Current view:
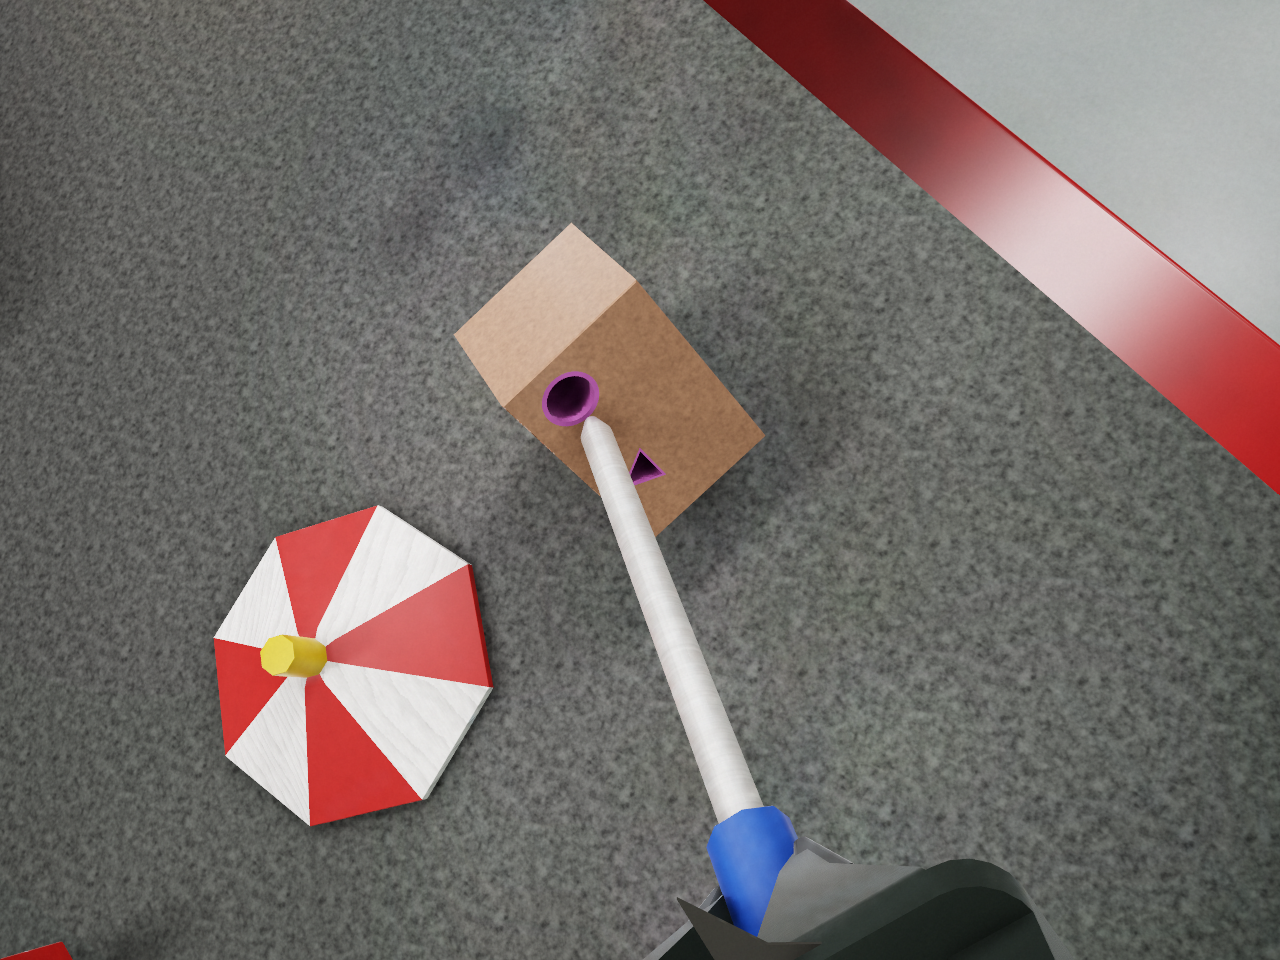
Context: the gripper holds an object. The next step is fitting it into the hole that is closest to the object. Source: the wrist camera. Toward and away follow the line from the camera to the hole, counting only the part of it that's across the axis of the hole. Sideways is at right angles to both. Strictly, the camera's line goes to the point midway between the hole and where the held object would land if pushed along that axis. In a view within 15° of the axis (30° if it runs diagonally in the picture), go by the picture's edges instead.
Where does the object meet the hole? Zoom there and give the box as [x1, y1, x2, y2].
[500, 350, 660, 510]
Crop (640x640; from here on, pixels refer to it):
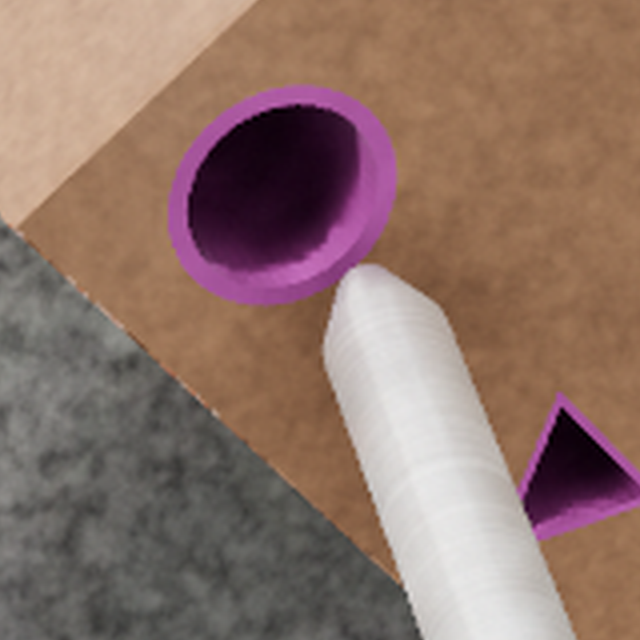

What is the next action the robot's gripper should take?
Tilt the object's tail end 11 deg right, pivoting on its leading end. Shift the object 8.7 mm closer to the camera. Then push it straight in.
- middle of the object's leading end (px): (364, 285)
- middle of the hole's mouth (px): (283, 197)
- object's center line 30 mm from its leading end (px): (465, 550)
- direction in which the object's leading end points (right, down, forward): [-0.25, -0.61, 0.75]
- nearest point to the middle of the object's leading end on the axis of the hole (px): (294, 210)
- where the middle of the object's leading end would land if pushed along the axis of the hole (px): (353, 272)
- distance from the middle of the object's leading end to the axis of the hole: 8.7 mm
